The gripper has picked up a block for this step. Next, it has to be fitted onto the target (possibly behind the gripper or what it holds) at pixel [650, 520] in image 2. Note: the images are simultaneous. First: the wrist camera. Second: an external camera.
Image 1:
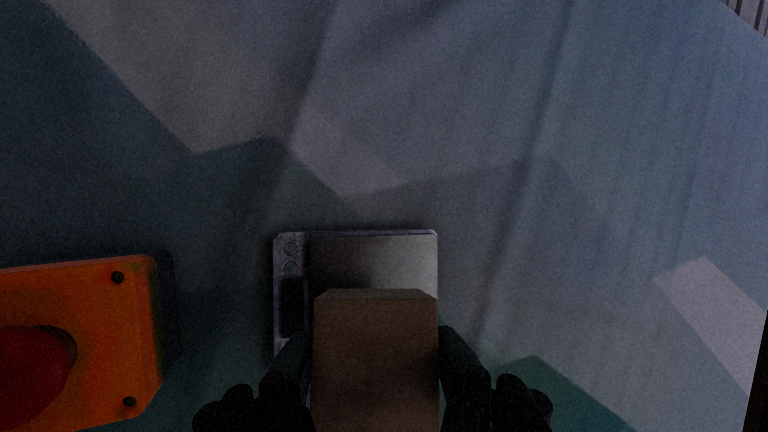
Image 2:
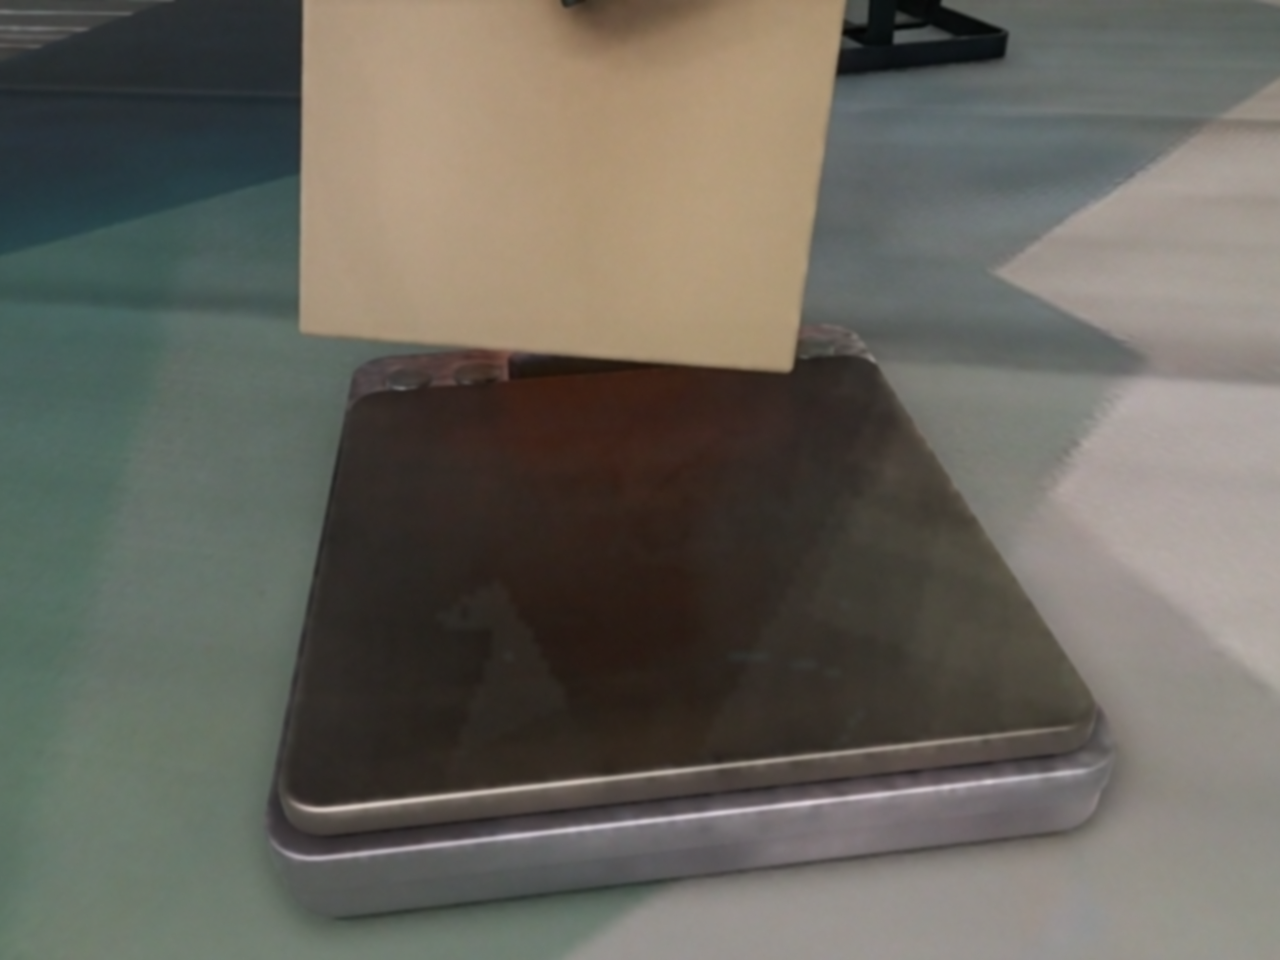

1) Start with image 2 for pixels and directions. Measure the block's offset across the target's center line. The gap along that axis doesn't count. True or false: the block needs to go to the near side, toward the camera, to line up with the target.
True

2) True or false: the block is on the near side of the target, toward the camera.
False

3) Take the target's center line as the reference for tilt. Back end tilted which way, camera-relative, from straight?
Away from the camera.

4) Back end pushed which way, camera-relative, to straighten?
Toward the camera.

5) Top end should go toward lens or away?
toward

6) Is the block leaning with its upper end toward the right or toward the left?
Its upper end is leaning toward the right.

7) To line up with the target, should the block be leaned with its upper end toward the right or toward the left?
Its upper end should be leaned toward the left.

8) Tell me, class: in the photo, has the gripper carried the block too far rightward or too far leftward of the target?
It has carried it too far leftward.

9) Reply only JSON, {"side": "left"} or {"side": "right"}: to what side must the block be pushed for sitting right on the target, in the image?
{"side": "right"}

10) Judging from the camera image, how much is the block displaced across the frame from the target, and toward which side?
13.7 mm toward the left
